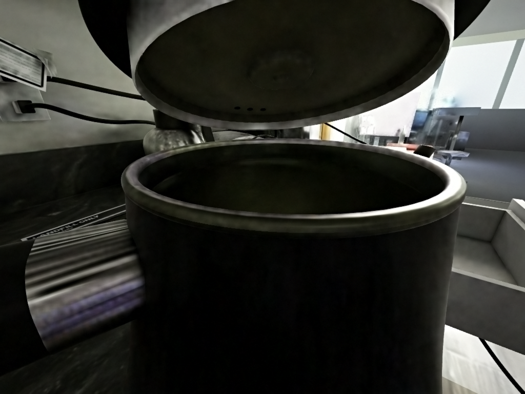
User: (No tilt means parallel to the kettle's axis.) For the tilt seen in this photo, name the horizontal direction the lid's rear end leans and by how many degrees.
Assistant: Left, 5°

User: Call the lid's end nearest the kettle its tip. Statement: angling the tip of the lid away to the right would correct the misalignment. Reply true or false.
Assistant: false

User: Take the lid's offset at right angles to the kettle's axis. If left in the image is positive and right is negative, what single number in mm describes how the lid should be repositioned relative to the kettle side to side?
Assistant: -0.8 mm

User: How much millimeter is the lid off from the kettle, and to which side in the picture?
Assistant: 0.8 mm to the left

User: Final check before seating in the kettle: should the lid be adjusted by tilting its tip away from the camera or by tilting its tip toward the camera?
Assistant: It should be adjusted by tilting its tip 17° away from the camera.

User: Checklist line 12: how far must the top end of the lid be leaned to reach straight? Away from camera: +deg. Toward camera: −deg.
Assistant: -17°
